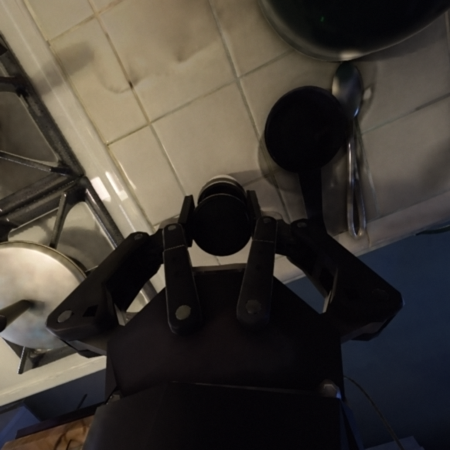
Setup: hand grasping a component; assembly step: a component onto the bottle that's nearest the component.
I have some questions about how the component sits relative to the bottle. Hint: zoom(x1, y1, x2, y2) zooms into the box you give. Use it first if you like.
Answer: zoom(170, 150, 310, 290)
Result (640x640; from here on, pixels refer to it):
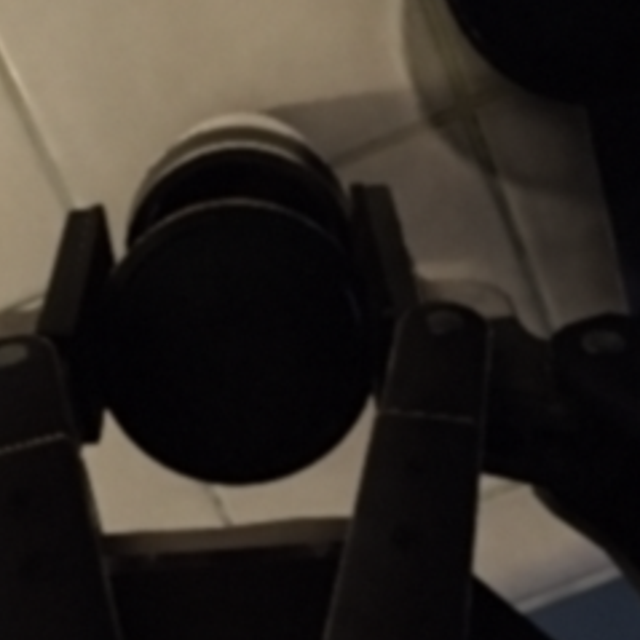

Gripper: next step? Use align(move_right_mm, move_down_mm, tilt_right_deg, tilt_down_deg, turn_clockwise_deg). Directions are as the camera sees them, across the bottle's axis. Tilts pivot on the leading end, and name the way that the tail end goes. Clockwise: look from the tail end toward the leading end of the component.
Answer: align(0.4, -10.4, 1, 4, 0)

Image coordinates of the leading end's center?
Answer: (237, 333)

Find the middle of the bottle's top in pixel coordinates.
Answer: (240, 264)

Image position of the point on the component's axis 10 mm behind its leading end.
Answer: (236, 346)

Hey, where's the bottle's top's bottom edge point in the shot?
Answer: (240, 375)

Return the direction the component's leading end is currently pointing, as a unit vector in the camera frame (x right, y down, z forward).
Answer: [0.01, -0.21, 0.98]

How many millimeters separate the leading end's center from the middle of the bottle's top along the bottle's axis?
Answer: Unclear from nearly end-on: about 4 to 21 mm. A side view would settle it.

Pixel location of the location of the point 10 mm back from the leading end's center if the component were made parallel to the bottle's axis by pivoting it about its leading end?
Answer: (237, 350)

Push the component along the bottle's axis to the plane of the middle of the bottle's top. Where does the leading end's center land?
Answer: (238, 323)
